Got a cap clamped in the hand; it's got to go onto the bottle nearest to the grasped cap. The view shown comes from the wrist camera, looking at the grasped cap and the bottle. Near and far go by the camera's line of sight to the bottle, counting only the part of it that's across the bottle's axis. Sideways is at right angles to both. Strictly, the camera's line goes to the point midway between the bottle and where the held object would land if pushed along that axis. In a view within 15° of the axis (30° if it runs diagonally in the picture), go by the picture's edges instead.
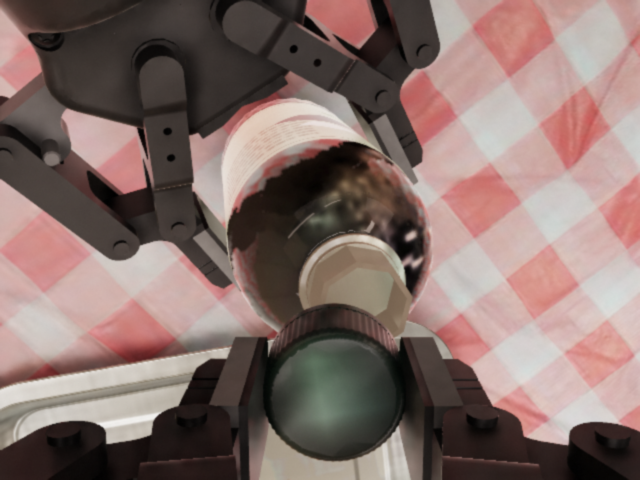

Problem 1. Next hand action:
Tilt the cap's rear end 7 degrees right and 8 degrees away from the camera, pivoting on its leading end. Shift the cap 0.012 m right and 0.002 m towards the camera. Then guide it straight on.
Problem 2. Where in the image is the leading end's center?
(334, 365)
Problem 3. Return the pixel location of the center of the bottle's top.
(364, 308)
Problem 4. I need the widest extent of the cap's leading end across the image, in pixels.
132 px
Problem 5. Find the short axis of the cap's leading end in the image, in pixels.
123 px
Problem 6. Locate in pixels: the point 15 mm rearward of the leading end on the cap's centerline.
(334, 394)
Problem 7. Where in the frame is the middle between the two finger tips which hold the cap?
(333, 391)
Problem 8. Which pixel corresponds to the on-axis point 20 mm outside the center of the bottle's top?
(383, 343)
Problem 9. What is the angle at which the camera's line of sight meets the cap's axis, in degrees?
23 degrees
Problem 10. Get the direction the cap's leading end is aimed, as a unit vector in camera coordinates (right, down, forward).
[0.01, -0.22, 0.98]
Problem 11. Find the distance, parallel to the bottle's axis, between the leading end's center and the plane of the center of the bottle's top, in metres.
0.017 m
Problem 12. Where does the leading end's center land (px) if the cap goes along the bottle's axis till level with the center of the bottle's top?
(323, 335)
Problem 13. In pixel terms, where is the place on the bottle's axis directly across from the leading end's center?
(379, 336)
